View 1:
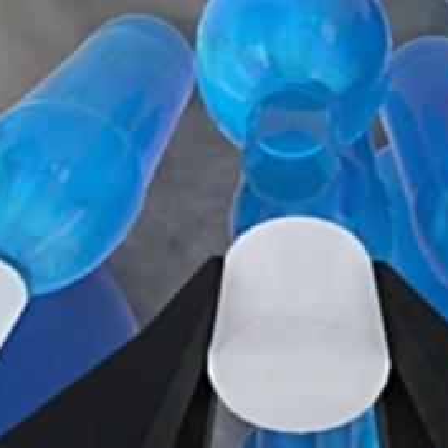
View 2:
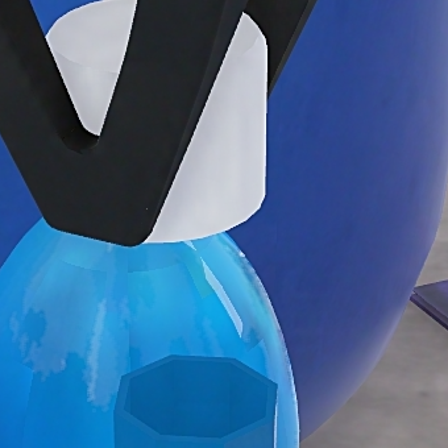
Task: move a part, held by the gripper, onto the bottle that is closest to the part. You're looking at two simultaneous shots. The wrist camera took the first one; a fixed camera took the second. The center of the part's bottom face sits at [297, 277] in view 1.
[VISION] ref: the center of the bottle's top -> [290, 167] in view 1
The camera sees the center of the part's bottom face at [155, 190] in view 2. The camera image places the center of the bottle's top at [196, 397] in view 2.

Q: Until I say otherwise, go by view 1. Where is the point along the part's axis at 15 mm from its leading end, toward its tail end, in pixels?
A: [298, 335]
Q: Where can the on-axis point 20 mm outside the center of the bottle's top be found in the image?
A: [288, 213]
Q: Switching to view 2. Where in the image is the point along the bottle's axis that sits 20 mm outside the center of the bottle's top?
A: [197, 280]
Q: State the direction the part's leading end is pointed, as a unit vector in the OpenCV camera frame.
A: [0.03, 0.88, 0.47]
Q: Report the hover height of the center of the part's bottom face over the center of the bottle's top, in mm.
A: 34
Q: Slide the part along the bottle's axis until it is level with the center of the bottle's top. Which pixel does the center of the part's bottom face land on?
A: [156, 395]
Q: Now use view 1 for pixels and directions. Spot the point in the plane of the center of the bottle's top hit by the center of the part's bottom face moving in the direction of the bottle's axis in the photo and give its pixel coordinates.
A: [297, 186]
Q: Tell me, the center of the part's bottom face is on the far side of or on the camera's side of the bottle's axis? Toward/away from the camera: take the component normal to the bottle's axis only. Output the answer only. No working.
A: far side
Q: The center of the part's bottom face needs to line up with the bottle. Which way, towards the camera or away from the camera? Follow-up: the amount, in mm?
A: 6 mm towards
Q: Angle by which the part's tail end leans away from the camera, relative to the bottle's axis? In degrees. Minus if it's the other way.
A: 0.2
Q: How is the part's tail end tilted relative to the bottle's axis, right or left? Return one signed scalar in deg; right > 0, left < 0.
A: 0.8
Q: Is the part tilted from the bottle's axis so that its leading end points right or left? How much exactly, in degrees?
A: 0.8 degrees left
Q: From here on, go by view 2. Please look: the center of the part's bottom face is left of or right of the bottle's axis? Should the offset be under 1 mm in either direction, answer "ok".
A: left
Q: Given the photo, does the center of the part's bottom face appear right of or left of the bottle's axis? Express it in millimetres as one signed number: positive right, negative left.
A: -6
